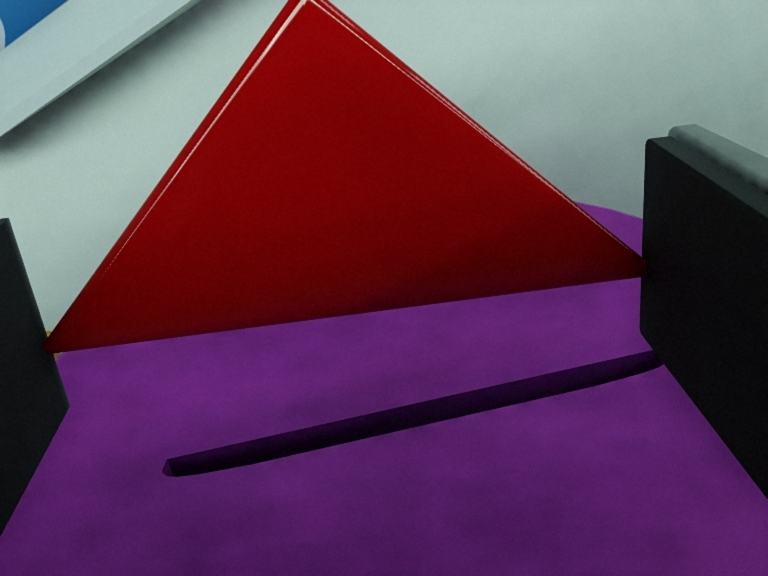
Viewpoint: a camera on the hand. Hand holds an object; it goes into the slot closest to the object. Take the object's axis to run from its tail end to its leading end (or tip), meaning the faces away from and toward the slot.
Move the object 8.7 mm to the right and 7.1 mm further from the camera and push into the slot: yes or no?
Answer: No. Tilt the object's tail end 9° nearer to the camera, pivoting on its leading end. Twist it 7° anticlockwise, as seen from its tail end. Then make that move, and guide it straight in.
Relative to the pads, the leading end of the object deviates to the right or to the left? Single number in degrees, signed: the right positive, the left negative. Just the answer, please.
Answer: 0
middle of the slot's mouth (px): [423, 413]
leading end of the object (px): [350, 313]
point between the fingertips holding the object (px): [345, 276]
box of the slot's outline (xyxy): [162, 353, 661, 473]
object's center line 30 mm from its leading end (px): [318, 91]
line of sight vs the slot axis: 44°
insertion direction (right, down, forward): [0.10, 0.80, 0.59]
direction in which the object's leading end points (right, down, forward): [0.10, 0.88, 0.47]
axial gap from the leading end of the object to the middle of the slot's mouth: 27.7 mm
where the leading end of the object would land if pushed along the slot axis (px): [373, 453]
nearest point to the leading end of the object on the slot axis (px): [409, 274]
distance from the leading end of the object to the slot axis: 11.3 mm
